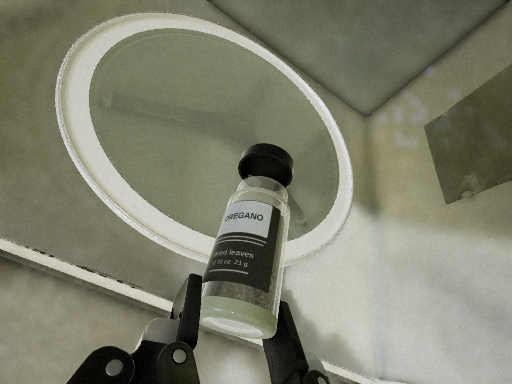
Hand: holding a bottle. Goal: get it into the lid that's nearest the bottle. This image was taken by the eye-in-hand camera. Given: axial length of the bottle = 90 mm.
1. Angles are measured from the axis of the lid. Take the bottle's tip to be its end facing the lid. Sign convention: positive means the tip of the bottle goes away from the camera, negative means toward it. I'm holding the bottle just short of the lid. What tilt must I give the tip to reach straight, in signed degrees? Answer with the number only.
-2
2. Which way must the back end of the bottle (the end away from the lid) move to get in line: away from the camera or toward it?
Away from the camera
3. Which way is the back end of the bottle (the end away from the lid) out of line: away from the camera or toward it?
Toward it
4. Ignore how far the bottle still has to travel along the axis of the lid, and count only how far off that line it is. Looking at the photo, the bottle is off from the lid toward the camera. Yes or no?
Yes
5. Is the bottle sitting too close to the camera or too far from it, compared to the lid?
Too close
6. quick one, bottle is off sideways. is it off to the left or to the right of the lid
to the right
